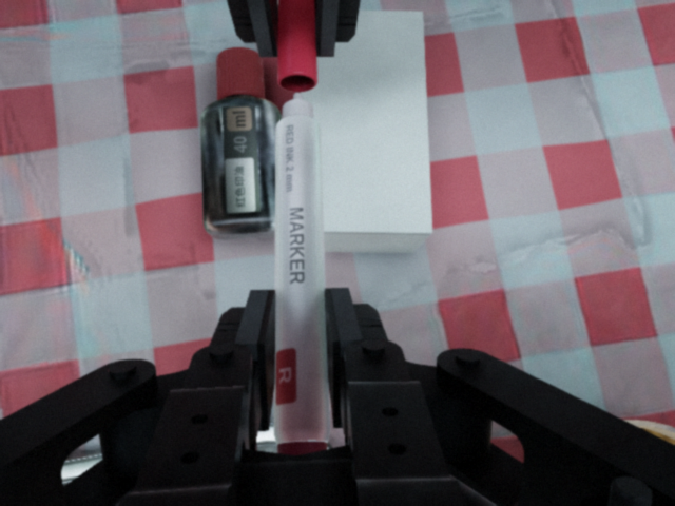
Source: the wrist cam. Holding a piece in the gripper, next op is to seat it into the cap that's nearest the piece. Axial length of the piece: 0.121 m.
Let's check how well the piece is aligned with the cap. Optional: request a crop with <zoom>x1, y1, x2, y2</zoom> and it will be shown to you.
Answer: <zoom>220, 30, 410, 220</zoom>
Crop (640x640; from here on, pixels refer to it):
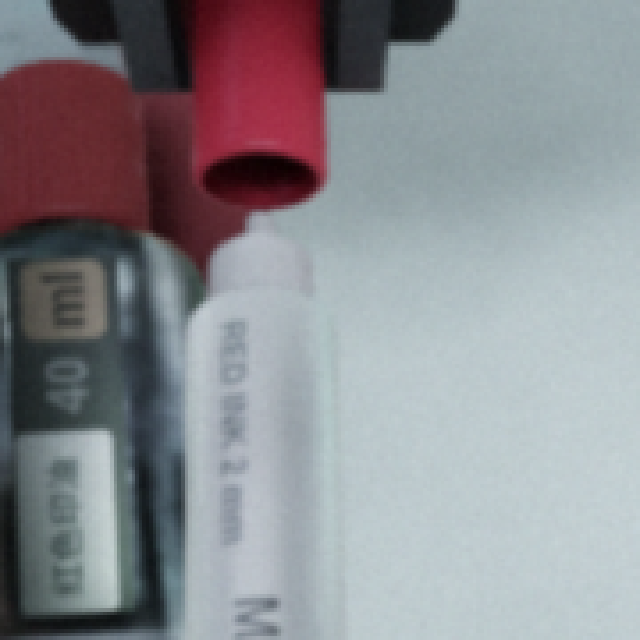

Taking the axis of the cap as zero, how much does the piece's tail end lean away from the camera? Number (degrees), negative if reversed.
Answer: -14

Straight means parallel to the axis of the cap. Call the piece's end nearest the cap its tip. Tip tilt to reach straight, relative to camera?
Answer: 14° toward the camera.

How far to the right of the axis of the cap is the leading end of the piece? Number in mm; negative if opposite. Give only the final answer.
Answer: -0.1

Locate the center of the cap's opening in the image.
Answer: (260, 181)

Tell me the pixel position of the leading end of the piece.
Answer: (260, 214)

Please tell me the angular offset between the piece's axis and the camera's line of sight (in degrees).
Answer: 50

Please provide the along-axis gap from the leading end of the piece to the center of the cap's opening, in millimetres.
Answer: 4.6

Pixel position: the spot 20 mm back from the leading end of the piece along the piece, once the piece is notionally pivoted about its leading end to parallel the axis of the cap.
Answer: (262, 399)

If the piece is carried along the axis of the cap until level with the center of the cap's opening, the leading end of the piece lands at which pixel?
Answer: (259, 171)
